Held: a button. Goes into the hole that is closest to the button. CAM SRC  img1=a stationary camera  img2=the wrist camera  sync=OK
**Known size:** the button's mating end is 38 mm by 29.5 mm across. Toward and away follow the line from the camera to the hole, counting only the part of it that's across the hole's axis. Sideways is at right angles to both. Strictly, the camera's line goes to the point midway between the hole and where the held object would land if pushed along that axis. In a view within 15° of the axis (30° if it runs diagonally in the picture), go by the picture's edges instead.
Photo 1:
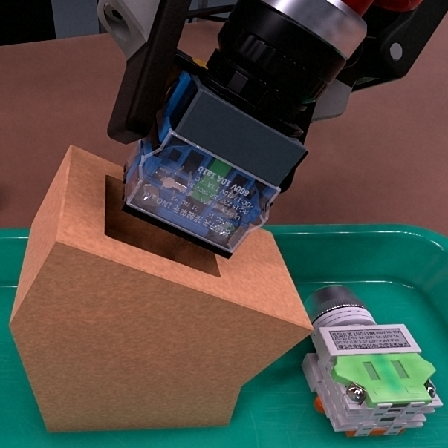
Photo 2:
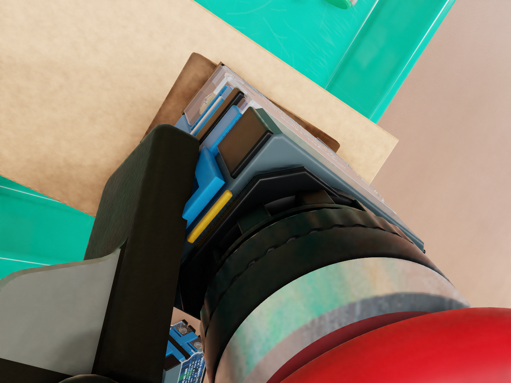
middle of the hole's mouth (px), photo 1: [161, 224]
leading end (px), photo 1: [172, 210]
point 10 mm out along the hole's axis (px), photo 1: [178, 201]
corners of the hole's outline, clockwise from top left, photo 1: [105, 173], [204, 215], [221, 278], [104, 235]
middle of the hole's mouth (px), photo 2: [235, 161]
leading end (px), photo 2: [241, 169]
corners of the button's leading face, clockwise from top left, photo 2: [220, 60], [345, 161], [259, 259], [128, 178]
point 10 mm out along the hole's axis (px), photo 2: [248, 176]
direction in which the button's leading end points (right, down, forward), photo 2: [-0.22, -0.43, 0.88]
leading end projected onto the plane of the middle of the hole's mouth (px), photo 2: [234, 160]
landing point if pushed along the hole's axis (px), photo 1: [162, 224]
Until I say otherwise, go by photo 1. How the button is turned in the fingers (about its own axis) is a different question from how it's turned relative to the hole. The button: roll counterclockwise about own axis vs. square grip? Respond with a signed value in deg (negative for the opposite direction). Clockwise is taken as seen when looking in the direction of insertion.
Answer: -7.5
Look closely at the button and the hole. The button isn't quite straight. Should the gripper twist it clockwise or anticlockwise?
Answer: anticlockwise
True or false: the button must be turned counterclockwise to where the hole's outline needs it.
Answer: True
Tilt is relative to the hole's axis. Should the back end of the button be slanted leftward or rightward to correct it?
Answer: It should be slanted rightward.
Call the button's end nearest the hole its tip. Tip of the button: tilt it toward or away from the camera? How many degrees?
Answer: Away, 5.7°
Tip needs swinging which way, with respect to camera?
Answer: Away from the camera.
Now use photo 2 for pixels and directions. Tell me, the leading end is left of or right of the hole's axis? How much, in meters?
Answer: 0.0002 m left
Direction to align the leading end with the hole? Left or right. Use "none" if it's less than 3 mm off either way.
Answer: none
